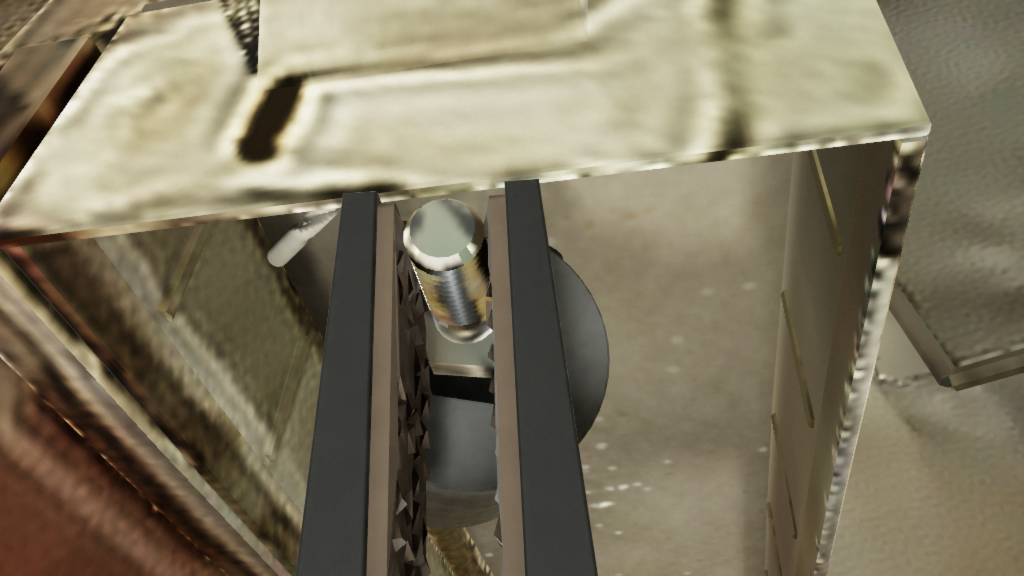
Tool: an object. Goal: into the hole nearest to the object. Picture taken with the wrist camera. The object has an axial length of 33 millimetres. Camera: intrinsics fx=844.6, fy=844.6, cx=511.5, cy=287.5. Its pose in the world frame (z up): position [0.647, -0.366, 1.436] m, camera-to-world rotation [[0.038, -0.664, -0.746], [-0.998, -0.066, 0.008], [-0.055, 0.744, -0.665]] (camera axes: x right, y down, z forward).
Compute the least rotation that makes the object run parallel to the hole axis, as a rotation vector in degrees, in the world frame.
[4, 0, -11]
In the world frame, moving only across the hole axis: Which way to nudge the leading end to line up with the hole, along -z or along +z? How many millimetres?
0.2 mm +z
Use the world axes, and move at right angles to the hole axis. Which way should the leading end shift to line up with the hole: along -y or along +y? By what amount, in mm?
1.0 mm -y
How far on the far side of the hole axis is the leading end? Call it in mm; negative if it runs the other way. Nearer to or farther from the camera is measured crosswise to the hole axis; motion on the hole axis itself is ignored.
0.0
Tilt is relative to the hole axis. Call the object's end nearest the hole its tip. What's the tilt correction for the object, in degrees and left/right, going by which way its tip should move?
11° left
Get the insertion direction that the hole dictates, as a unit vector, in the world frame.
[-0.94, 0.12, -0.31]
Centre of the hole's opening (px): x=471, y=347
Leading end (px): x=470, y=328
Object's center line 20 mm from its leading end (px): x=455, y=274
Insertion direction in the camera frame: [-0.14, 0.39, 0.91]
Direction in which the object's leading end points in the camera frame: [0.06, 0.40, 0.92]
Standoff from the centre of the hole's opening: 8.1 mm
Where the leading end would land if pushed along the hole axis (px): x=465, y=345
